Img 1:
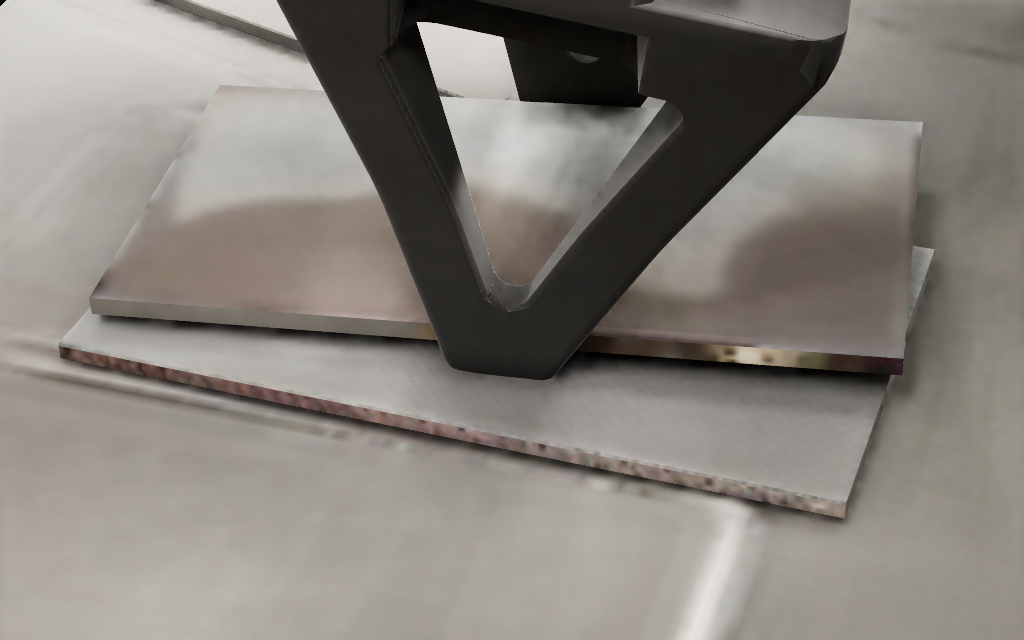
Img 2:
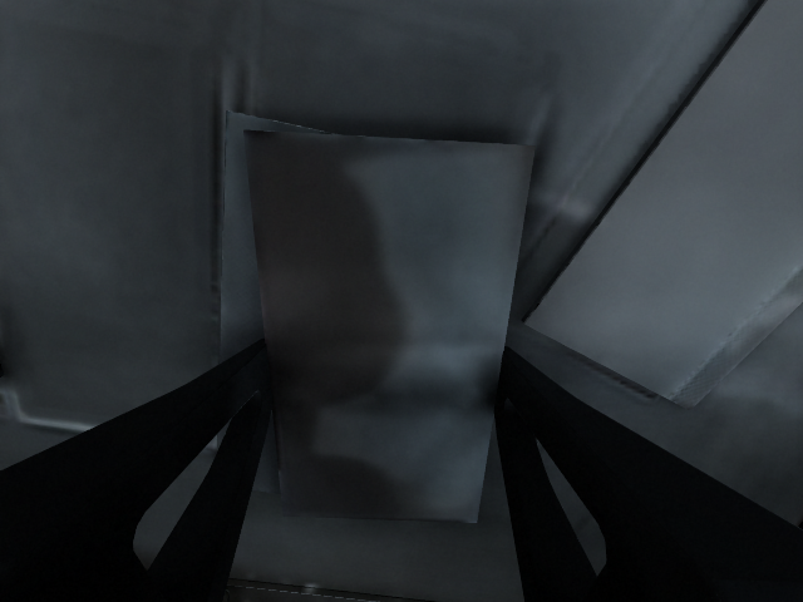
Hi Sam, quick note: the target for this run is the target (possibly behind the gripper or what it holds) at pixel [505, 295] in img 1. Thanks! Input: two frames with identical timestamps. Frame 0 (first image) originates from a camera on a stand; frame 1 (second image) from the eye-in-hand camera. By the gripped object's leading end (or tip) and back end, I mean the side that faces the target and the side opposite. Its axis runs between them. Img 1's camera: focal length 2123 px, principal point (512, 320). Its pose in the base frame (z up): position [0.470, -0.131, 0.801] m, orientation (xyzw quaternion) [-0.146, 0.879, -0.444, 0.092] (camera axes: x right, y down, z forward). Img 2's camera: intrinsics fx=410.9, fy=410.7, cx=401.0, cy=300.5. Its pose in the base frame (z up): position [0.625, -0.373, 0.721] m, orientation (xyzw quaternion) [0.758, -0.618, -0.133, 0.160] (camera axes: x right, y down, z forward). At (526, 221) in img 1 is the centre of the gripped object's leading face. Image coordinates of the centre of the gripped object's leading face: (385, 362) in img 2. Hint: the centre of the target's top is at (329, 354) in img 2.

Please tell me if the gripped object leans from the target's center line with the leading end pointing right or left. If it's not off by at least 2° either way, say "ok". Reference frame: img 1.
ok
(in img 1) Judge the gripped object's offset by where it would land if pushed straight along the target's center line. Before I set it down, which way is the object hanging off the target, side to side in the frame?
Right
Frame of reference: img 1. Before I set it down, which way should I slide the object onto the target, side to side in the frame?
Left
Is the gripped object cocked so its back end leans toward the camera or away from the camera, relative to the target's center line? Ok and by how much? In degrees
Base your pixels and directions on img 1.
0°
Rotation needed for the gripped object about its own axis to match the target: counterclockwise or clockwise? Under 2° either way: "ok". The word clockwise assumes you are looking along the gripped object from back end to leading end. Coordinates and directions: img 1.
Clockwise
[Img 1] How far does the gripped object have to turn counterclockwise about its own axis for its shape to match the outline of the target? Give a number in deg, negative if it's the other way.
-9
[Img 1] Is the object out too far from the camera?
Yes
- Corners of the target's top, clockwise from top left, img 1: (241, 132), (938, 247), (848, 506), (54, 345)
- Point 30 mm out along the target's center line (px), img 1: (498, 117)
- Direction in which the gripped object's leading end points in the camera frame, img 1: [0.04, 0.81, 0.58]
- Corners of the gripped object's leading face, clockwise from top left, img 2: (247, 130), (534, 143), (475, 515), (285, 510)
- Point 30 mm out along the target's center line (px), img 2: (306, 429)
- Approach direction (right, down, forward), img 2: [0.00, -0.41, 0.91]
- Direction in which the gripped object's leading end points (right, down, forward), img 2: [0.00, -0.40, 0.92]
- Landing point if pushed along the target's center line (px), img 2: (385, 357)
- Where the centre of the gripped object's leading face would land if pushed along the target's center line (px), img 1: (526, 235)
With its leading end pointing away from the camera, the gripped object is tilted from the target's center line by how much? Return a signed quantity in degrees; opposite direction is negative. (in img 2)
+1
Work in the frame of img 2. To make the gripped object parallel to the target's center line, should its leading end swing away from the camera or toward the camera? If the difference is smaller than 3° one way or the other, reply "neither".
neither
